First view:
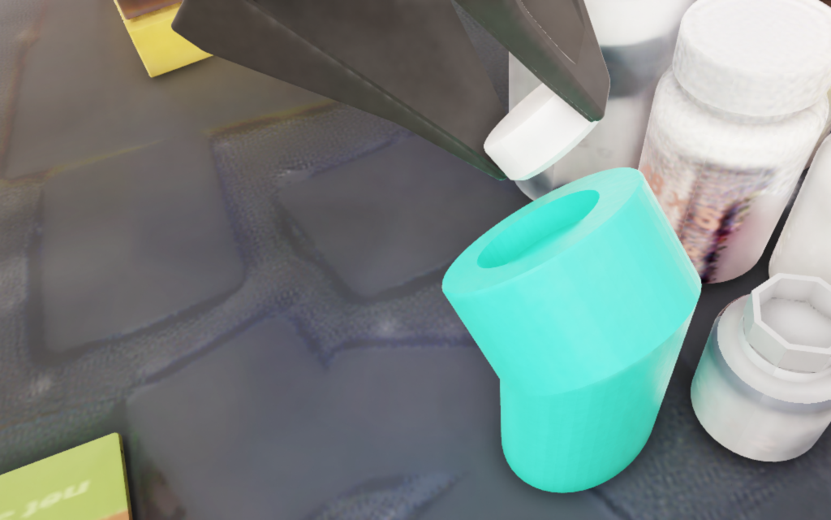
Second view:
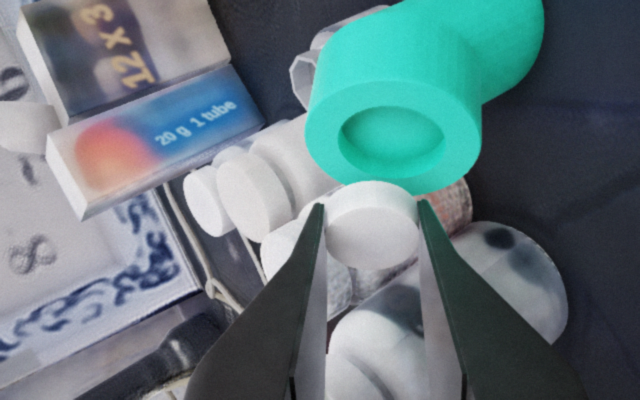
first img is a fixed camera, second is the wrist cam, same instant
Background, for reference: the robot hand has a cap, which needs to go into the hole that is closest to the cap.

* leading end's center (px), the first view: [560, 142]
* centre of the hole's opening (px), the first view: [536, 228]
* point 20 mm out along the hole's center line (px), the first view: [488, 148]
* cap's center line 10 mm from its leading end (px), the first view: [531, 108]
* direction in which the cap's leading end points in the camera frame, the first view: [0.68, 0.71, 0.19]
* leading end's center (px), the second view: [370, 211]
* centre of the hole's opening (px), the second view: [391, 144]
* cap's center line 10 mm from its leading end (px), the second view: [371, 237]
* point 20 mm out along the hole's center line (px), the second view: [385, 202]
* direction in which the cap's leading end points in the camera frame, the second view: [0.01, -0.72, 0.70]
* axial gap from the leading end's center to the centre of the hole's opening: 11.4 mm
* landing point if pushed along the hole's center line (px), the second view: [373, 179]
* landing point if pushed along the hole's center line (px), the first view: [585, 186]

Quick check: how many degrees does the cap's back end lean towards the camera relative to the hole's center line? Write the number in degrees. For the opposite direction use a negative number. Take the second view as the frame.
8

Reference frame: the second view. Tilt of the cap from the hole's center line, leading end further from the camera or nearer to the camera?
further

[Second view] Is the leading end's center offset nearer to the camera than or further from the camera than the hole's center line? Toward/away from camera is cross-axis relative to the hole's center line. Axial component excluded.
further

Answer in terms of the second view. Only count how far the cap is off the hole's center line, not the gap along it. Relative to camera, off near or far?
Far

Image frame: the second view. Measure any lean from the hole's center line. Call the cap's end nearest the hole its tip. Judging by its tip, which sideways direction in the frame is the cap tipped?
Left

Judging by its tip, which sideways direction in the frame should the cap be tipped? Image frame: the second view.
Right

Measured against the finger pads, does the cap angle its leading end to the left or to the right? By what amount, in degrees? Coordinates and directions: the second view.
0°

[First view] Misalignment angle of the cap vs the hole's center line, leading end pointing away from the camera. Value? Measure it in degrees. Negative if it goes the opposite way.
1
